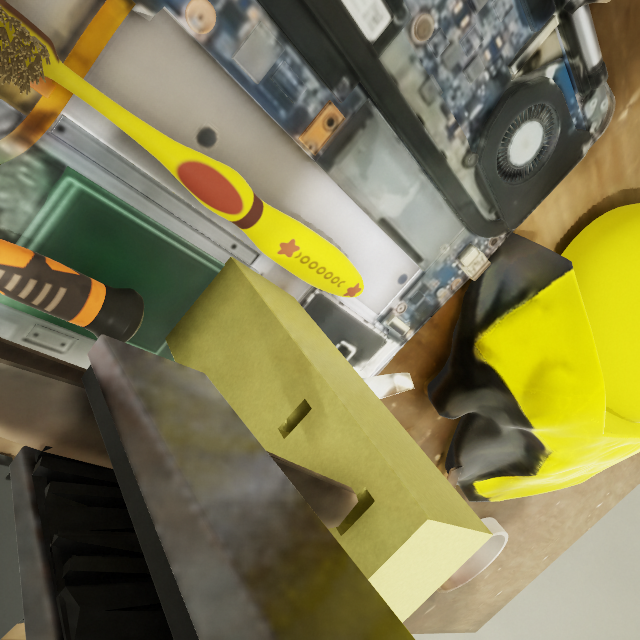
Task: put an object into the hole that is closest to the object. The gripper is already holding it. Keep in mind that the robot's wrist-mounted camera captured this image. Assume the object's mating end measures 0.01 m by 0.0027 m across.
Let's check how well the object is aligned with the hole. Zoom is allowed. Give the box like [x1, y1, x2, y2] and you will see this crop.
[280, 430, 420, 570]
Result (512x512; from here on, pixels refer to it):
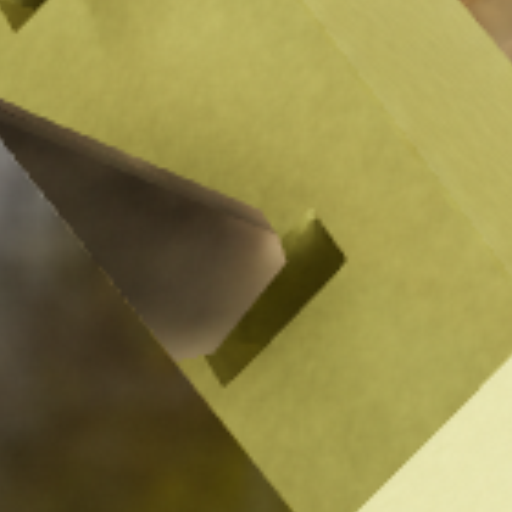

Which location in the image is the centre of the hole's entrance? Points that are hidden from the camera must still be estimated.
[267, 298]

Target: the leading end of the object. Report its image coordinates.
[242, 294]

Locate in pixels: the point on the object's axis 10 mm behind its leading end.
[130, 254]

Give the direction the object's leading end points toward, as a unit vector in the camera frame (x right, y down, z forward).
[0.67, 0.45, 0.59]

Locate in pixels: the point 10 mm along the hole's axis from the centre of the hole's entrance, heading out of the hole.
[173, 278]

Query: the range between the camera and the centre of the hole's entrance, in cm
12.2 cm

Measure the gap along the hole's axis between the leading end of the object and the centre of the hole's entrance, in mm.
3.7 mm

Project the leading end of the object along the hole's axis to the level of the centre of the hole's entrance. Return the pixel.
[275, 301]

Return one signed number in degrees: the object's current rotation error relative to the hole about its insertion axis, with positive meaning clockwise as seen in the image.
-5

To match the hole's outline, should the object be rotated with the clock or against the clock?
with

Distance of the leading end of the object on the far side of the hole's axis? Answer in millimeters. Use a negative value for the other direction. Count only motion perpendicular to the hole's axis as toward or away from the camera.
-0.6

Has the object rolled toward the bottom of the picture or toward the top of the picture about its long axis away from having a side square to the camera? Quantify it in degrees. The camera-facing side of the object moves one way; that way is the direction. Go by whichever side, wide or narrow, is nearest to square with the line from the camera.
down, 30°

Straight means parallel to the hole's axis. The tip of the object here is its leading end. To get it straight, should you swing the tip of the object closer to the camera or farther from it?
farther

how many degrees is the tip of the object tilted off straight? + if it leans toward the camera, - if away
+8°

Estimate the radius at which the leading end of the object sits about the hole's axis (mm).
0.6 mm
